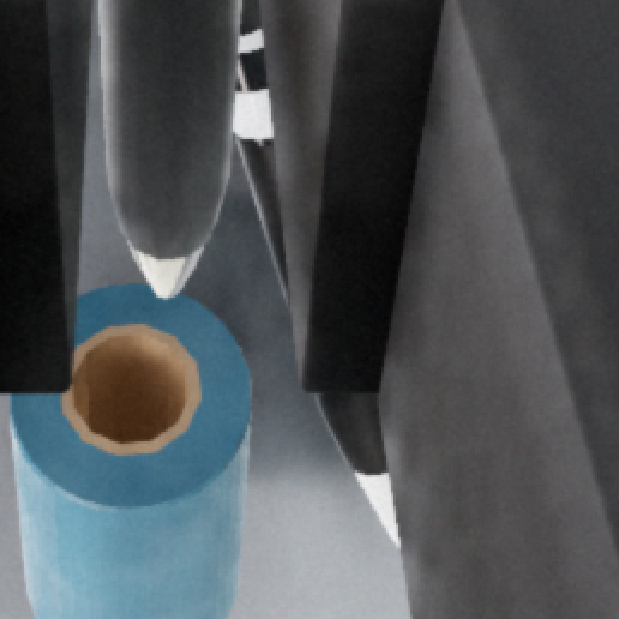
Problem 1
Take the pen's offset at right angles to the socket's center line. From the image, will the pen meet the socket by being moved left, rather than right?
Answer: Yes
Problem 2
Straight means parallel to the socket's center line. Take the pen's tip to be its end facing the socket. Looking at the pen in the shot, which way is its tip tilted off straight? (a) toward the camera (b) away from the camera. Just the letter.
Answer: b
